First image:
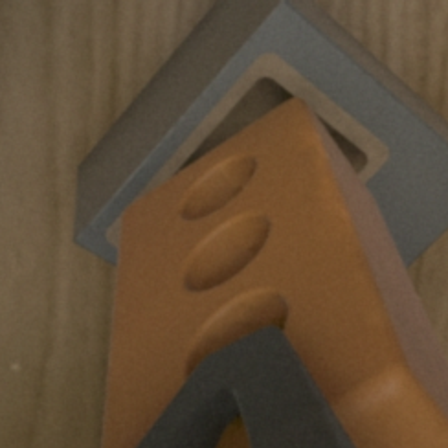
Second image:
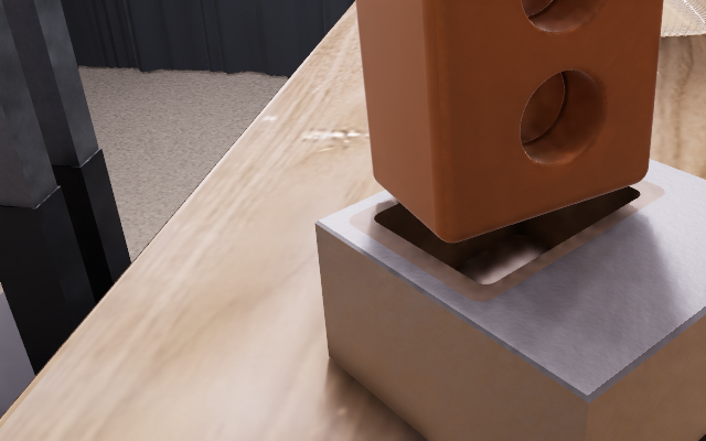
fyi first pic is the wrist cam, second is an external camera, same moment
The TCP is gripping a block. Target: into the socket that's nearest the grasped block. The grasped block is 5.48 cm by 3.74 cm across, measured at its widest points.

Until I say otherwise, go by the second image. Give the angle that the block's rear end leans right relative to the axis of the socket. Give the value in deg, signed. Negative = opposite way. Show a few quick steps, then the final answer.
Leading end at (506, 184)
30 mm back along its center line: (505, 63)
If it were straight, that would be at (511, 65)
The difference has a component of 6.8 px left
At about 4.64 px/mm, that's 6.8 / 4.64 = 1.5 mm
Its rear end leans asin(1.5 / 30) = 3° that way, so its leading end points right
Answer: -3

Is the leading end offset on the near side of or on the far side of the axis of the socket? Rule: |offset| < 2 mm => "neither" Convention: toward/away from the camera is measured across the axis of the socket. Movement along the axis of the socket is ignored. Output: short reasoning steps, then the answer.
The second image: leading end at (506, 184), socket at (507, 205)
The first image: leading end at (250, 203), socket at (249, 194)
Let g be the gap along the axis, d the offset away from the second image's camera, and s the offset to the right in the second image
s ≈ -0.6 mm
In the second image it looks 5.0 mm out along the axis: 0.86 g + 0.52 d = 5.0
In the first image it looks 2.2 mm out along the axis: 0.5 g - 0.85 d + 0.19 s = 2.2
Solving: g = 5.5 mm, d = 0.5 mm
Answer: neither

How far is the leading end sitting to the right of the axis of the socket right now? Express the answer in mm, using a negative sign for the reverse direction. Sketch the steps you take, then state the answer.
Leading end at (506, 184), socket at (507, 205)
Gap along the axis ≈ 5.5 mm
Pushed straight in, it lands at (505, 204)
Its miss has a component of 2.5 px left
Scale that way ≈ 4.2 px/mm
Offset = 2.5 / 4.2 = 0.6 mm
Answer: -0.6

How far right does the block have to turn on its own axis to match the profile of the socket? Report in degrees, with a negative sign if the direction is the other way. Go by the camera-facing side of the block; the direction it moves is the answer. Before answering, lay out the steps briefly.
Across its leading end, its midline runs from (407, 214) to (596, 156)
Matched to the socket, that would run from (424, 226) to (577, 148)
So it's rolled about 15° left
Answer: +15

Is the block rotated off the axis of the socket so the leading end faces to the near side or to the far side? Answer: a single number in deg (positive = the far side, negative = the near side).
-2
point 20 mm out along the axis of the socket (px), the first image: (260, 234)
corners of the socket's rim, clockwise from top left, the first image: (264, 71), (372, 159), (237, 299), (123, 231)
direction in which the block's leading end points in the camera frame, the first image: [-0.20, -0.52, 0.83]
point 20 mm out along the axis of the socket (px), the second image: (511, 130)
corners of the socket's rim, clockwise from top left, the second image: (368, 217), (524, 143), (645, 193), (485, 287)
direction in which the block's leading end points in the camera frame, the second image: [0.10, 0.87, 0.49]
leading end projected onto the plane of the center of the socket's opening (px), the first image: (247, 193)

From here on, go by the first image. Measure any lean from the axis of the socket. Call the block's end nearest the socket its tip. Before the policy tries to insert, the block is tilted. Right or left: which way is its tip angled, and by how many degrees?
Right, 2 degrees
